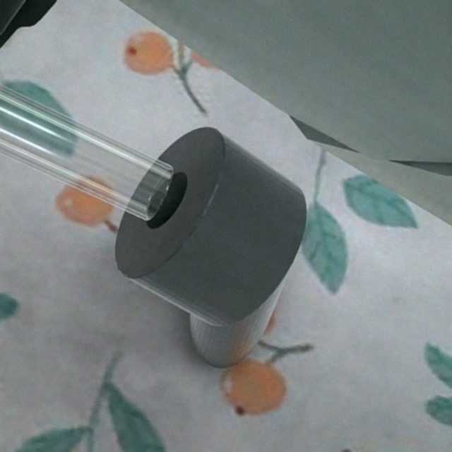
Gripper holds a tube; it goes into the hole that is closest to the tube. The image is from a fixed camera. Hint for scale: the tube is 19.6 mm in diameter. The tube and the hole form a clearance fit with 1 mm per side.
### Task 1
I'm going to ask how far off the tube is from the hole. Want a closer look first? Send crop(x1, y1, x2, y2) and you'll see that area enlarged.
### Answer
crop(0, 30, 250, 280)
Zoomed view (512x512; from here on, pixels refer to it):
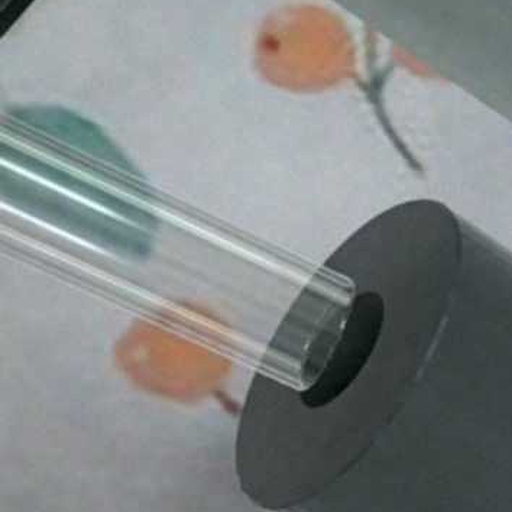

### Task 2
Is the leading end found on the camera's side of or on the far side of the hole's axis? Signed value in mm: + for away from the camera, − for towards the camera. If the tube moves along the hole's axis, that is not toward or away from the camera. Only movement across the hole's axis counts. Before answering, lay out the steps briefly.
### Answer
Leading end at [326, 335], hole at [341, 349]
Gap along the axis ≈ 4.3 mm
Pushed straight in, it lands at [347, 348]
Its miss has a component of 5.2 px towards the camera
Scale that way ≈ 2.52 px/mm
Offset = 5.2 / 2.52 = 2.1 mm
So: -2.1

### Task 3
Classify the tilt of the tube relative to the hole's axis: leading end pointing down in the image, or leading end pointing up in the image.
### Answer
up

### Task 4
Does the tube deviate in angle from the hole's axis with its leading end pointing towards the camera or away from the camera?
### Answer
towards

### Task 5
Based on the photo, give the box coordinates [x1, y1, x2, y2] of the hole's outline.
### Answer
[299, 291, 383, 408]

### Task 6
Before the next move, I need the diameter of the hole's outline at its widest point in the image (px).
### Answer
133

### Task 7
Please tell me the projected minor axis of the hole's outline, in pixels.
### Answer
54

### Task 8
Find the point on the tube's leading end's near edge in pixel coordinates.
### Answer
[337, 344]

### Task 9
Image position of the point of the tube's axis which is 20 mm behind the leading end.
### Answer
[214, 283]

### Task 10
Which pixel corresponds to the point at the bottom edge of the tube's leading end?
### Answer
[300, 390]

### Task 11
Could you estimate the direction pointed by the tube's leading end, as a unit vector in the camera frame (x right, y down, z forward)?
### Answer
[0.87, 0.40, 0.29]

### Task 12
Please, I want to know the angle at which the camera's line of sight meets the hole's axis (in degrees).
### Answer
66

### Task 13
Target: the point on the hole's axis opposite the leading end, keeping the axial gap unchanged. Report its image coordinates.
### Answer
[320, 336]
